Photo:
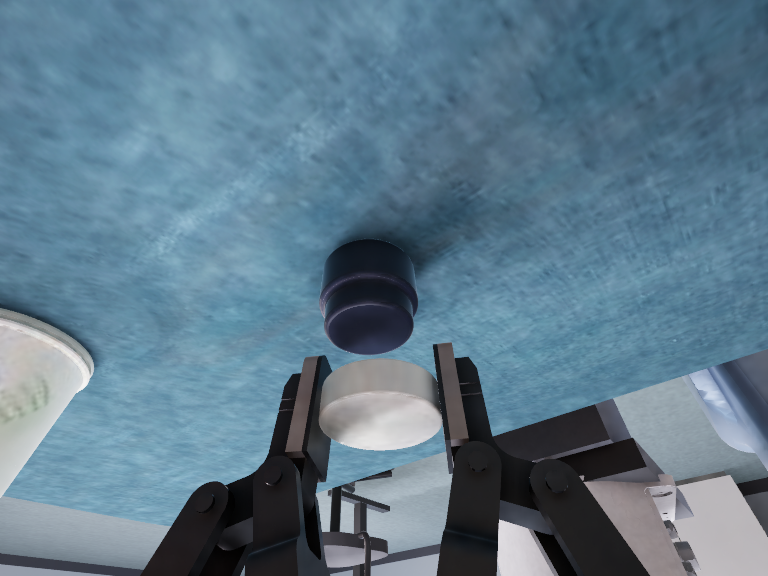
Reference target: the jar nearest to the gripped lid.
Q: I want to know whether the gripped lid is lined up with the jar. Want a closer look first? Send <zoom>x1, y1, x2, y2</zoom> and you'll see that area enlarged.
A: <zoom>250, 280, 440, 470</zoom>
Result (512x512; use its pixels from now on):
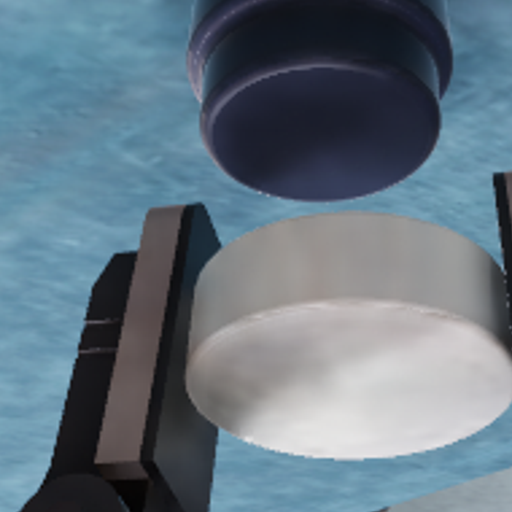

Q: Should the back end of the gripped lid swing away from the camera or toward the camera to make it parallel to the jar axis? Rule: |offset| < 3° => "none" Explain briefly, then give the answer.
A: If it were straight, the gripped lid would be seen about 61° from end-on
It's seen about 60° from end-on
Its back end leans 61 - 60 = 1° toward the camera, so its leading end points away from the camera
Final answer: none

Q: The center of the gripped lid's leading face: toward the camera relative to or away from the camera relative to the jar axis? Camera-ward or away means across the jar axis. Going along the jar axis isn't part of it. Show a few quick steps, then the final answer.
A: Leading end at [352, 299], jar at [320, 139]
Gap along the axis ≈ 23.7 mm
Pushed straight on, it lands at [347, 150]
Its miss has a component of 11.4 px away from the camera
Scale that way ≈ 4.27 px/mm
Offset = 11.4 / 4.27 = 2.7 mm
Final answer: Away

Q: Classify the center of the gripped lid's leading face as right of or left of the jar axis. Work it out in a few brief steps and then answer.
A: Leading end at [352, 299], jar at [320, 139]
Gap along the axis ≈ 23.7 mm
Pushed straight on, it lands at [347, 150]
Its miss has a component of 26.8 px right
Scale that way ≈ 7.02 px/mm
Offset = 26.8 / 7.02 = 3.8 mm
Final answer: Right

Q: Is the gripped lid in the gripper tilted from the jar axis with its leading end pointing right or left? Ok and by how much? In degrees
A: Right, 1°

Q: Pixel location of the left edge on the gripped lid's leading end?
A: [195, 299]

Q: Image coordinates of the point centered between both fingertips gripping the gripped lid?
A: [354, 259]

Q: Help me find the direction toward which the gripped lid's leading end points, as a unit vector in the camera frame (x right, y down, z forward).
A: [-0.01, -0.71, 0.71]

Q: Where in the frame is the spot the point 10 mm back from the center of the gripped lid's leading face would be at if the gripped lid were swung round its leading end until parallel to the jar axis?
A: [354, 373]
